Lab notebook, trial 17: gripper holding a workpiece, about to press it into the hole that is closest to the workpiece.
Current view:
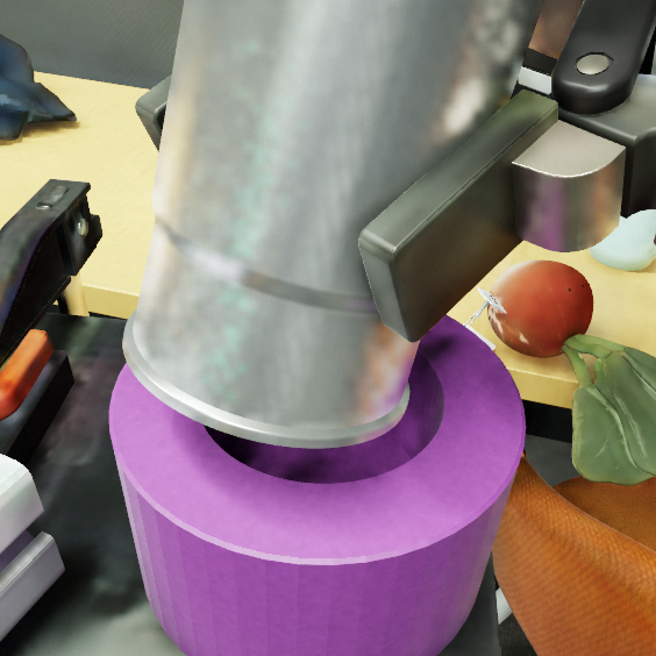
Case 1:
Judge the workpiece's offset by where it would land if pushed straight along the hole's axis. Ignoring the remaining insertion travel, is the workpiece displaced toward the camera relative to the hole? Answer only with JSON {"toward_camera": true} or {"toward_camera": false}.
{"toward_camera": true}

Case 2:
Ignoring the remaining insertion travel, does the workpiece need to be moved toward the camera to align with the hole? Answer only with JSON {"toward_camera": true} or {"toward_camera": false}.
{"toward_camera": false}

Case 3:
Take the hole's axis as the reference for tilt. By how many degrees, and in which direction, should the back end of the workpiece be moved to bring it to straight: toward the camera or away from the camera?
10°, toward the camera

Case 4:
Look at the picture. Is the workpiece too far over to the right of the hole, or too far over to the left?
left

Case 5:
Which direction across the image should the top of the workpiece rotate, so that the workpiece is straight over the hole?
Left

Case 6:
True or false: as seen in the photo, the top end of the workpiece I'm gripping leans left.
False
